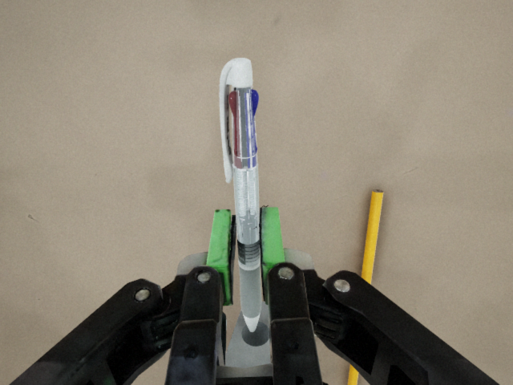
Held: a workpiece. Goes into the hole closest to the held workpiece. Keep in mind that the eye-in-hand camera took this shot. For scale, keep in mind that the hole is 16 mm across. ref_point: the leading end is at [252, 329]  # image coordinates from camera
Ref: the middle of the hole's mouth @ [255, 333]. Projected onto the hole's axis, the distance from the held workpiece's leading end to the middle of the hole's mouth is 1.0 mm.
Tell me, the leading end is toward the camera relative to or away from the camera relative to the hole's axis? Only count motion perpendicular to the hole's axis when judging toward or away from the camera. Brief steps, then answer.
Leading end at [252, 329], hole at [255, 333]
Gap along the axis ≈ 1.0 mm
Pushed straight in, it lands at [252, 330]
Its miss has a component of 2.5 px away from the camera
Scale that way ≈ 1.56 px/mm
Offset = 2.5 / 1.56 = 1.6 mm
Answer: away
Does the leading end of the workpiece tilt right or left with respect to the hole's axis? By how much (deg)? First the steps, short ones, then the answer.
Leading end at [252, 329]
50 mm back along its center line: [249, 263]
If it were straight, that would be at [251, 263]
The difference has a component of 1.6 px left
At about 2.07 px/mm, that's 1.6 / 2.07 = 0.8 mm
Its tail end leans asin(0.8 / 50) = 1° that way, so its leading end points right
Answer: right, 1 degree
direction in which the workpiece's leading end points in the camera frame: [0.02, 0.85, 0.52]
